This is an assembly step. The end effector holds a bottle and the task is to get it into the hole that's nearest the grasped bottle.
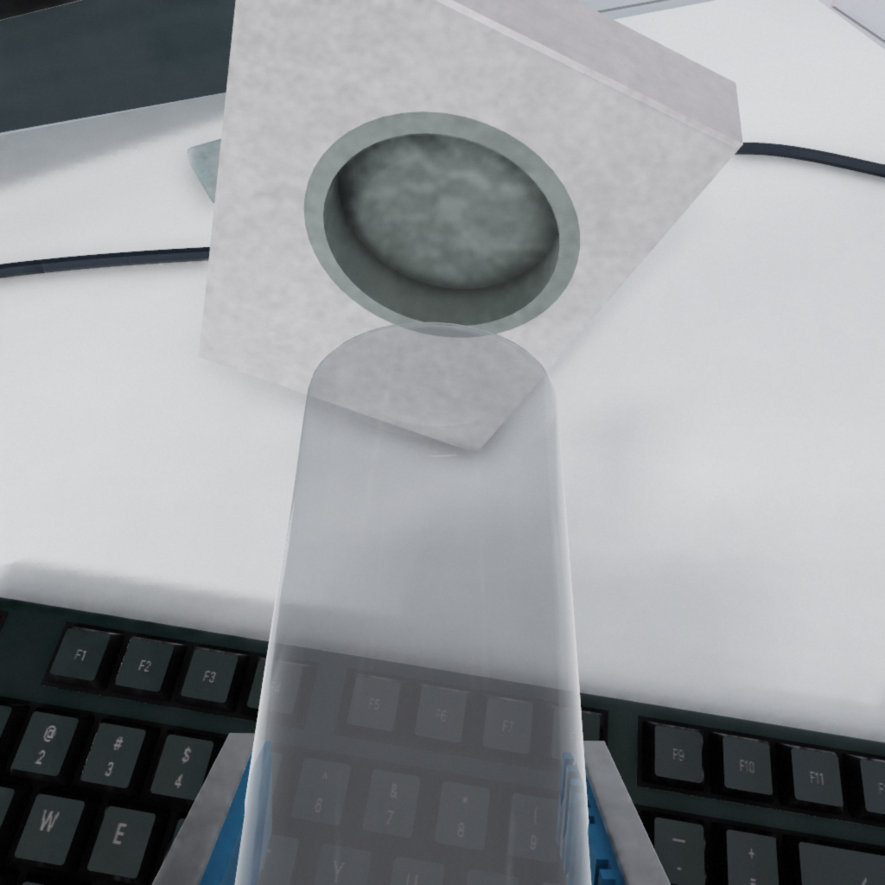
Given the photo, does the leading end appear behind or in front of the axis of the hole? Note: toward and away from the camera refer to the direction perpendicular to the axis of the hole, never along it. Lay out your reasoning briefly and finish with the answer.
Leading end at [433, 390], hole at [439, 243]
Gap along the axis ≈ 38.5 mm
Pushed straight in, it lands at [456, 284]
Its miss has a component of 35.6 px away from the viewer
Scale that way ≈ 2.72 px/mm
Offset = 35.6 / 2.72 = 13.1 mm
Answer: Behind
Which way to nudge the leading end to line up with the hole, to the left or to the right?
Left
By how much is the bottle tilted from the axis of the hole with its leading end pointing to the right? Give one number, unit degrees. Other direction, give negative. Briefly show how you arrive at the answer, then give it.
Leading end at [433, 390]
50 mm back along its center line: [426, 580]
If it were straight, that would be at [393, 572]
The difference has a component of 33.5 px to the right
At about 4.59 px/mm, that's 33.5 / 4.59 = 7.3 mm
Its back end leans asin(7.3 / 50) = 8° that way, so its leading end points to the left
Answer: -8
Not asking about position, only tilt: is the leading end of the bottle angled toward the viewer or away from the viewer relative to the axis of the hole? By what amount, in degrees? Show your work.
If it were straight, the bottle would be seen about 53° from end-on
It's seen about 56° from end-on
Its back end leans 56 - 53 = 3° away from the viewer, so its leading end points toward the viewer
Answer: Toward, 3°
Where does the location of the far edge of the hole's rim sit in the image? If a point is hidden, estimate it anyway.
[423, 321]
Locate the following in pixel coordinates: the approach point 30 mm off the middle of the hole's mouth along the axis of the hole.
[419, 325]
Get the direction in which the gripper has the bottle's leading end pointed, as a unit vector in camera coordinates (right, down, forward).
[0.03, -0.87, 0.49]
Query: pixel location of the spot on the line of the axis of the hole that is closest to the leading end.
[412, 351]
